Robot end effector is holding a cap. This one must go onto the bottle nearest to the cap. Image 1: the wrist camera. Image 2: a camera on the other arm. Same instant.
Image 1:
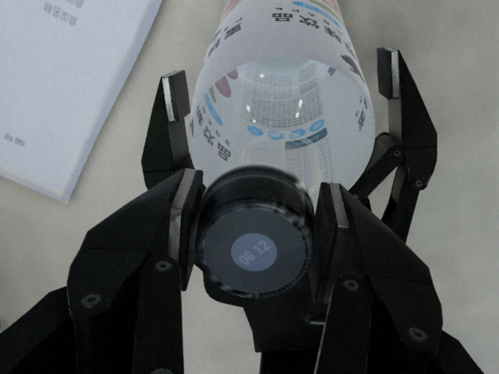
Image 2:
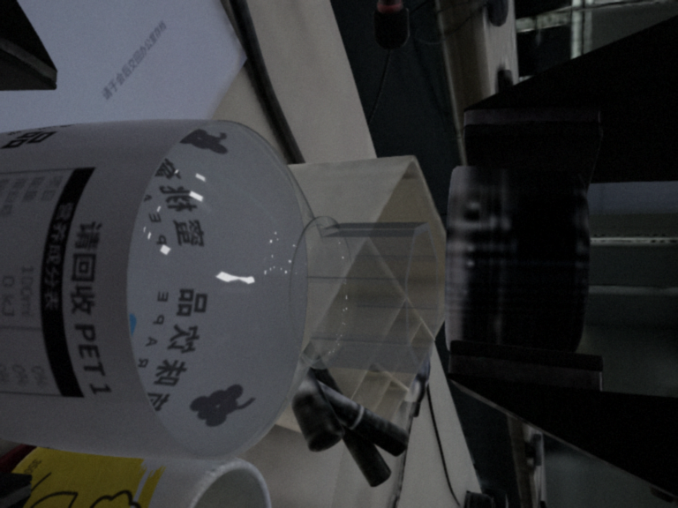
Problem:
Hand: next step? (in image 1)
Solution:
Swing the cap's rear end 6° away from the viewer, pivoting on its leading end. Shift the cap 7 mm to the right and 1 mm away from the viewer. Then guide it straight on.
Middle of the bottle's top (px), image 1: [280, 205]
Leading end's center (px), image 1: [257, 212]
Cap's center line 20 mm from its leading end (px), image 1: [254, 252]
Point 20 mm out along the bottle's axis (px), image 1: [280, 251]
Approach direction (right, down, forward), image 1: [0.05, -0.56, 0.83]
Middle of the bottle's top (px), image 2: [423, 295]
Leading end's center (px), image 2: [452, 259]
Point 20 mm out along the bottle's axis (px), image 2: [546, 299]
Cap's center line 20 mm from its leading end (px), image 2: [575, 263]
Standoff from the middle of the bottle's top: 4 mm
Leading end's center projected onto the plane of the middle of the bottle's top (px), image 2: [426, 259]
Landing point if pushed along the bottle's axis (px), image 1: [257, 203]
